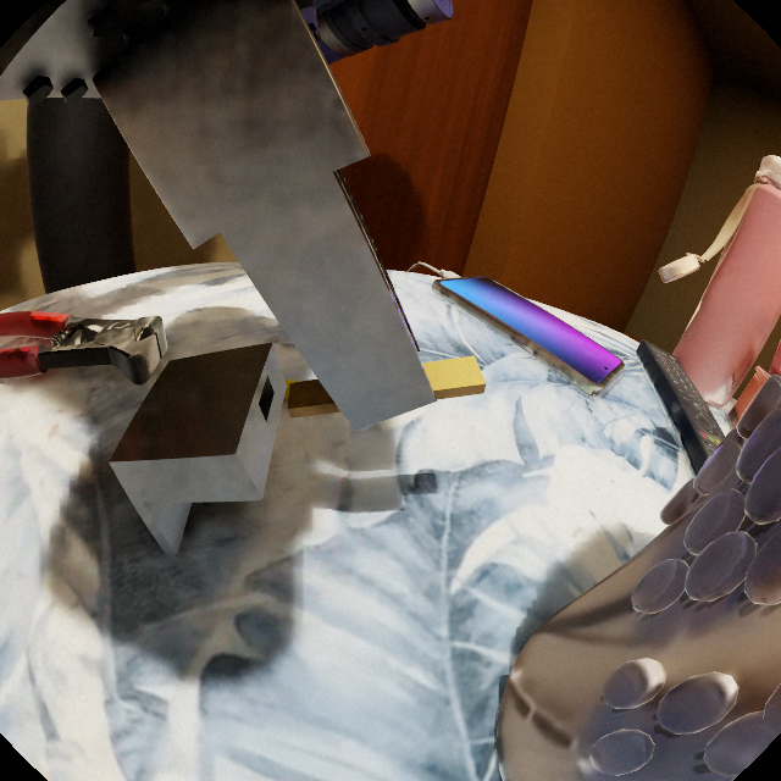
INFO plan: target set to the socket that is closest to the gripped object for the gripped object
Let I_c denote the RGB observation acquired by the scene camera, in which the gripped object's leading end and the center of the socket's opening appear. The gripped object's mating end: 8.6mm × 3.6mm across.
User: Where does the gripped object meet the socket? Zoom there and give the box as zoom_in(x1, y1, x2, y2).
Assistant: zoom_in(230, 310, 360, 440)
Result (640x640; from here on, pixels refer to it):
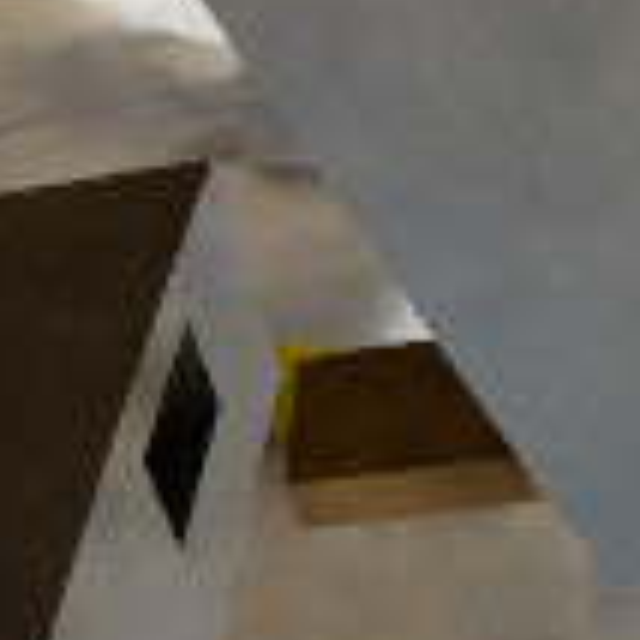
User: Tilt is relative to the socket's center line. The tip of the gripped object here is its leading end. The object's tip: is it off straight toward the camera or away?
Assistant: Toward, by 4°.
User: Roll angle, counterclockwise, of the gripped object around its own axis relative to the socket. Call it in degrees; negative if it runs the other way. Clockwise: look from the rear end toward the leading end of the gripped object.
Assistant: 12
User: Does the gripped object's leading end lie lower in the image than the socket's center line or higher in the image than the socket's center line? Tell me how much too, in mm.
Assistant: lower, 1.2 mm
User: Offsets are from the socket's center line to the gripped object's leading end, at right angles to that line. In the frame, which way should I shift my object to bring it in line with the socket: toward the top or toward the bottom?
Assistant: top
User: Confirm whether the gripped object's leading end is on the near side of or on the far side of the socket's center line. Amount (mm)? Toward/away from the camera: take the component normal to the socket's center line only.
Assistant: far side, 3.6 mm
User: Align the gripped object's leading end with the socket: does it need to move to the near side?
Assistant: yes
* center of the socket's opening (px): [183, 432]
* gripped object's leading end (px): [296, 444]
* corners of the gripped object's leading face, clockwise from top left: [289, 359], [307, 405], [303, 531], [284, 486]
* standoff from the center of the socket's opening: 4.4 mm
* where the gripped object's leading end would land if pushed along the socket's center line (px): [211, 454]
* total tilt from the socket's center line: 4 degrees
